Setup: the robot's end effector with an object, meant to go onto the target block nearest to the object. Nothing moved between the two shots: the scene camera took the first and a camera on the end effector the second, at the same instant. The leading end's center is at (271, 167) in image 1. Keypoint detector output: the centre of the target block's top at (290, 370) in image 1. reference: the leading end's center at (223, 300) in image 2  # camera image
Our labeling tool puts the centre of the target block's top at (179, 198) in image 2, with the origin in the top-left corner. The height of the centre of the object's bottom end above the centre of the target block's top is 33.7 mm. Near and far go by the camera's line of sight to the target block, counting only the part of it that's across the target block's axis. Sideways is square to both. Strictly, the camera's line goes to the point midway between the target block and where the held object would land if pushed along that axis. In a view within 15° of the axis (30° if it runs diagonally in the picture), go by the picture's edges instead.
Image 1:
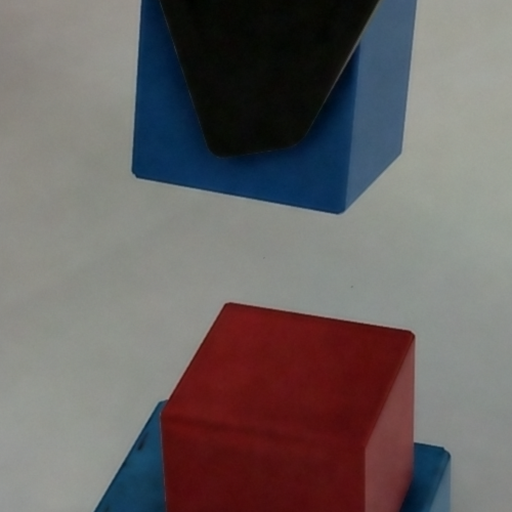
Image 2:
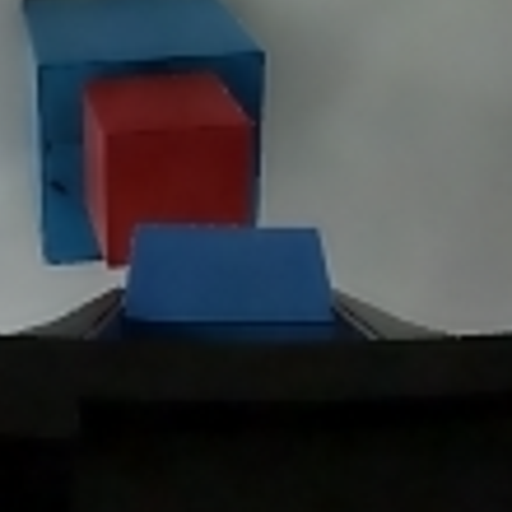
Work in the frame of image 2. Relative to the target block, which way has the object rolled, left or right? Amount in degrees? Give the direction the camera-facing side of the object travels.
Right, 1°

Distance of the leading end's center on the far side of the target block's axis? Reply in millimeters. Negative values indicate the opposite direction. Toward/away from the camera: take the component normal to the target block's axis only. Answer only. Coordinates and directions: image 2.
2

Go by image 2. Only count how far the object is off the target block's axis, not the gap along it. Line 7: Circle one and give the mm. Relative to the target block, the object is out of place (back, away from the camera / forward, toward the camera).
Back, away from the camera, 2 mm

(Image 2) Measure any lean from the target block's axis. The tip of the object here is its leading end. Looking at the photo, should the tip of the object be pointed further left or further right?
It should be pointed further left.

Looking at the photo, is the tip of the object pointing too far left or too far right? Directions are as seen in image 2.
It's pointing too far right.

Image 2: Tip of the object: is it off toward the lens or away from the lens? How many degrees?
Away from the lens, 7°
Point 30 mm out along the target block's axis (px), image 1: (285, 192)
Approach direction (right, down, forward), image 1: [-0.03, 0.85, 0.53]
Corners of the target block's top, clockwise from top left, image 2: (103, 133), (254, 121), (249, 256), (106, 271)
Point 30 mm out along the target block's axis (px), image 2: (219, 279)
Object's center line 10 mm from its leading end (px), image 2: (224, 333)
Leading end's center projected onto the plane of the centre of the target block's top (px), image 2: (178, 207)
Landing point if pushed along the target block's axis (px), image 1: (278, 367)

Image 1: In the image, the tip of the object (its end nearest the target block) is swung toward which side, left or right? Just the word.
left

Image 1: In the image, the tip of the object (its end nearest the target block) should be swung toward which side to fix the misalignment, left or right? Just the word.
right

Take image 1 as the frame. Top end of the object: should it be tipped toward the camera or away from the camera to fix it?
toward
